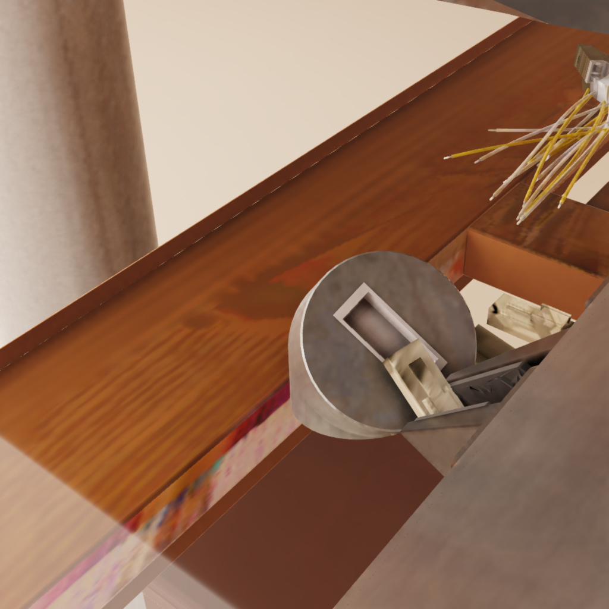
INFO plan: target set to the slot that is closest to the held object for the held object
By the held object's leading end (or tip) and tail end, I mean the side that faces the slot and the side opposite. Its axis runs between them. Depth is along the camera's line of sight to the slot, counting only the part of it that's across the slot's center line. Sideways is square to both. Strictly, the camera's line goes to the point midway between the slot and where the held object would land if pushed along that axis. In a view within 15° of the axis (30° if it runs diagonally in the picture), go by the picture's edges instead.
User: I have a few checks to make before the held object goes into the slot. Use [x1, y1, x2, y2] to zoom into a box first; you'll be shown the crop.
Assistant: [230, 260, 540, 570]
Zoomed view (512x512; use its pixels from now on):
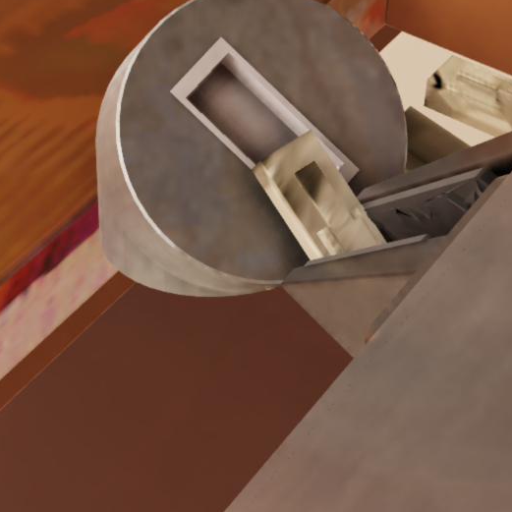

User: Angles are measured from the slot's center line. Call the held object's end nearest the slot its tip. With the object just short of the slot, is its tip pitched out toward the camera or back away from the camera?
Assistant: Back away from the camera

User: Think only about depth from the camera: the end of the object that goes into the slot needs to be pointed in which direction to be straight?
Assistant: Toward the camera

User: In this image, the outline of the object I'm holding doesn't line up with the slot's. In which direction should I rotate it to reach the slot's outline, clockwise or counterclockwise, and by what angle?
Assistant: Counterclockwise, 15°.

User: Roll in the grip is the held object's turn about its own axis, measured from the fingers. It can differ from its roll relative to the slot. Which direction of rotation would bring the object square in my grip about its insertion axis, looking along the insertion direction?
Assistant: Counterclockwise

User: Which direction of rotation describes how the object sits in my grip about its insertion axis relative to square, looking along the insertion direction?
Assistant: Clockwise

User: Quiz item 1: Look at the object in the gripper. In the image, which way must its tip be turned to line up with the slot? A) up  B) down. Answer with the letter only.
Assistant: A

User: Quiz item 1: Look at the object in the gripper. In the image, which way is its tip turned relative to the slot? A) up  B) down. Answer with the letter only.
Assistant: B

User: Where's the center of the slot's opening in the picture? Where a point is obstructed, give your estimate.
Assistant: (265, 130)

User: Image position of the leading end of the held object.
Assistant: (319, 221)

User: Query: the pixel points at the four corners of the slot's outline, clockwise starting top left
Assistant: (228, 52), (343, 163), (302, 210), (185, 98)

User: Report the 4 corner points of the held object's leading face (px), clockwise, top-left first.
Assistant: (251, 169), (300, 139), (389, 272), (339, 305)

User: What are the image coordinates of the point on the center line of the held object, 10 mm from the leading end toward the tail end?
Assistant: (335, 210)

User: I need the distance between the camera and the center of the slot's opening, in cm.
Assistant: 27.8 cm

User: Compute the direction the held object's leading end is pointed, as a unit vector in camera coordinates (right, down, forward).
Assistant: [-0.14, 0.27, 0.95]

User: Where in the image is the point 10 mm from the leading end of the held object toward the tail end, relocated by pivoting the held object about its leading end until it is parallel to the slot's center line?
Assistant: (339, 213)

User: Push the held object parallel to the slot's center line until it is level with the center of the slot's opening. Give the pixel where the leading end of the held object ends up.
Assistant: (308, 225)

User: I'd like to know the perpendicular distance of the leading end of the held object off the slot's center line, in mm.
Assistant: 18.6 mm
